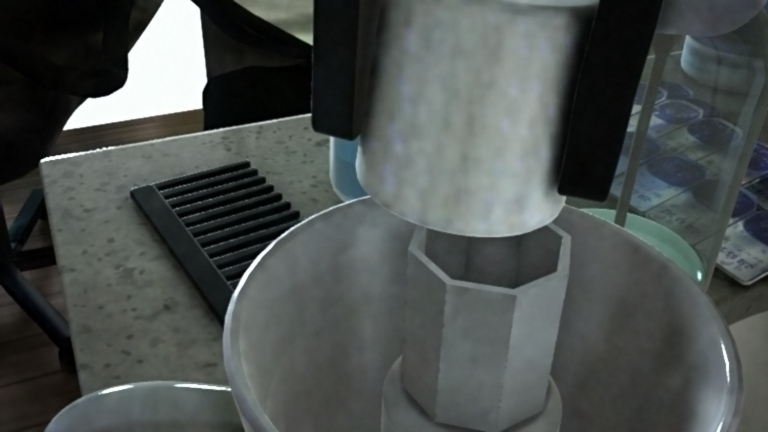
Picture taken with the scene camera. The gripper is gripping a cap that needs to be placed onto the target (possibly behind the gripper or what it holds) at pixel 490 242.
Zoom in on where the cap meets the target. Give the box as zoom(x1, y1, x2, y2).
zoom(240, 0, 660, 420)
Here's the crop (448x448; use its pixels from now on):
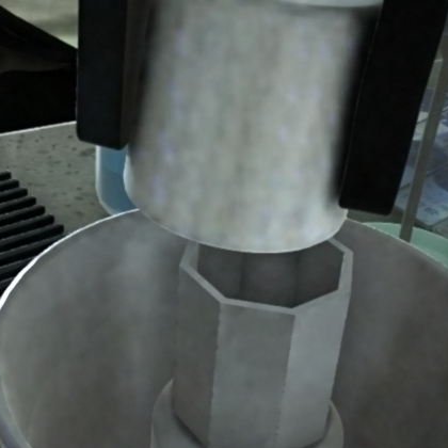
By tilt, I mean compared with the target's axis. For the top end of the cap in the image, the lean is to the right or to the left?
right
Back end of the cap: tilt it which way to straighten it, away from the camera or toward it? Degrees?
Toward the camera, 6°
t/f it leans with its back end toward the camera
false
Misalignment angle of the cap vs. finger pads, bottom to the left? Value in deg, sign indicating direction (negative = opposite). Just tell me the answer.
+1
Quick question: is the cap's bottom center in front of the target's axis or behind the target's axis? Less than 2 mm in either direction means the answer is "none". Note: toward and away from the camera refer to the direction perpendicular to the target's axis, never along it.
none
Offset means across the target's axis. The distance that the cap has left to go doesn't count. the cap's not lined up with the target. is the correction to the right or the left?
to the right
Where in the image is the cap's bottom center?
(232, 201)
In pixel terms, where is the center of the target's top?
(267, 258)
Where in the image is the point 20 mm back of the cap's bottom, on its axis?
(256, 78)
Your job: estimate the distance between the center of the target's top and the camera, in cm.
13.9 cm
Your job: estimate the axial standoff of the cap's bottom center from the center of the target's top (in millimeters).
10.7
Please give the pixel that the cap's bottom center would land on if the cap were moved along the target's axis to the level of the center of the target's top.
(227, 258)
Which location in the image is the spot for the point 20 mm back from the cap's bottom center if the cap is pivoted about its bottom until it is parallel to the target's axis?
(243, 81)
